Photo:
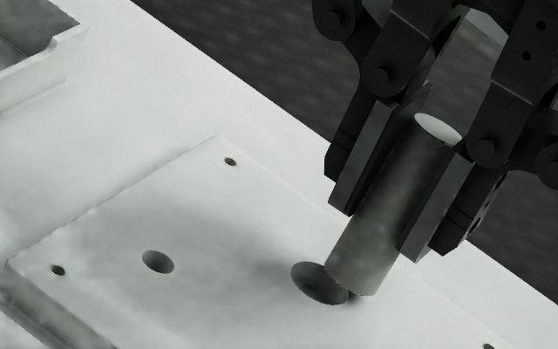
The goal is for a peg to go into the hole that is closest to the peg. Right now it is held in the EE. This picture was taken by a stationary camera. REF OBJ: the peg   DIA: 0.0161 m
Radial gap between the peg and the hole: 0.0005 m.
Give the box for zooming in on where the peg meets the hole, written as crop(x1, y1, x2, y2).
crop(180, 59, 470, 349)
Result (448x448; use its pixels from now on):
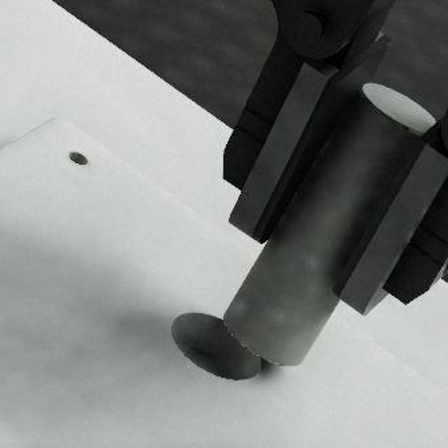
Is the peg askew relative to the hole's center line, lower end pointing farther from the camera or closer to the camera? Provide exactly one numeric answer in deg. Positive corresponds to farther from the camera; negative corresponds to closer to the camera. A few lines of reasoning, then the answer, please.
If it were straight, the peg would be seen about 58° from end-on
It's seen about 68° from end-on
Its top leans 68 - 58 = 10° farther from the camera, so its lower end points closer to the camera
Answer: -10
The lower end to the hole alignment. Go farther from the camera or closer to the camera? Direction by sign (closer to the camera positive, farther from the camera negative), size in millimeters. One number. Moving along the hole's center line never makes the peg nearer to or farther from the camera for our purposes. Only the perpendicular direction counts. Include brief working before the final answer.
Lower end at (262, 340), hole at (216, 345)
Gap along the axis ≈ 3.8 mm
Pushed straight in, it lands at (252, 356)
Its miss has a component of 8.7 px farther from the camera
Scale that way ≈ 3.03 px/mm
Offset = 8.7 / 3.03 = 2.9 mm
Answer: 2.9
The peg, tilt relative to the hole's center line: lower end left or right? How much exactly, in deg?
Left, 1 deg
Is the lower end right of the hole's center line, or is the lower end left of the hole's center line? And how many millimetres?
Right, 6.4 mm
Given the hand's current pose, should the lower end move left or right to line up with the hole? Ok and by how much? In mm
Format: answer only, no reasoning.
Left, 6.4 mm
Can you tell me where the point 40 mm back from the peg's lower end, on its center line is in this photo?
(374, 153)
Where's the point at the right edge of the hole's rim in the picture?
(259, 370)
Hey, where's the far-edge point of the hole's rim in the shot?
(229, 322)
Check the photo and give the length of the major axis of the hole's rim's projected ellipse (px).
98 px
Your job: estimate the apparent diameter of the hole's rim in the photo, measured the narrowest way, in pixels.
52 px
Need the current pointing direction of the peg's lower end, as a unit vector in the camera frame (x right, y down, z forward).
[-0.47, 0.81, 0.34]
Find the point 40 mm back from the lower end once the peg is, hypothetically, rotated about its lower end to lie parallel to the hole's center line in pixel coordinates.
(363, 164)
